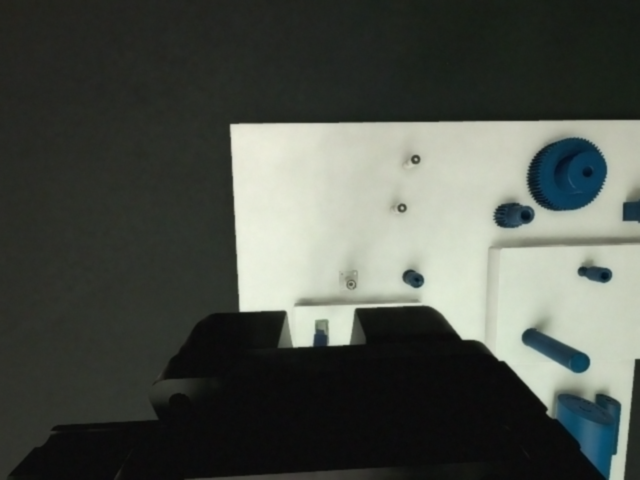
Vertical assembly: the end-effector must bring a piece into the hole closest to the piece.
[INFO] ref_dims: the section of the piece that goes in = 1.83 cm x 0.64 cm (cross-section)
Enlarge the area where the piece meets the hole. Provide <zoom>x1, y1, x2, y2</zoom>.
<zoom>260, 280, 360, 380</zoom>
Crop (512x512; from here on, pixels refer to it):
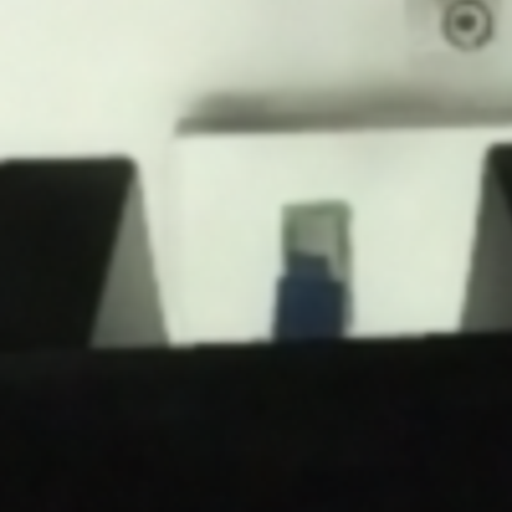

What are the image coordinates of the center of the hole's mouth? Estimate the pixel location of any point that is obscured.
(318, 268)

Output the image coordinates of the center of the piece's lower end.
(300, 313)

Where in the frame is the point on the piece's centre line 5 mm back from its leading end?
(301, 331)

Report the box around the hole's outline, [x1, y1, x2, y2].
[295, 213, 340, 322]

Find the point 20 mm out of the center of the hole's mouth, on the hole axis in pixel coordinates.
(322, 331)

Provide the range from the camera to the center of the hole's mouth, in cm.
21.1 cm

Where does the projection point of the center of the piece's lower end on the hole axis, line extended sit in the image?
(325, 368)

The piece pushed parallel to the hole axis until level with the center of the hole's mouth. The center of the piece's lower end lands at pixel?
(296, 220)

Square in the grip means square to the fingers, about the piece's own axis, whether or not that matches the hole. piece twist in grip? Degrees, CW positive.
+9°

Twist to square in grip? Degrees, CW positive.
-9°

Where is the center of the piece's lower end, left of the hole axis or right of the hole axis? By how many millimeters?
Left, 3 mm

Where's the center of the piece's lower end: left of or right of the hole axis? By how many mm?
Left, 3 mm

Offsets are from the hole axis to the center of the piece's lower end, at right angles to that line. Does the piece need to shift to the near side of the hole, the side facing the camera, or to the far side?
far

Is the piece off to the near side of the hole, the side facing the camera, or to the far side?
near
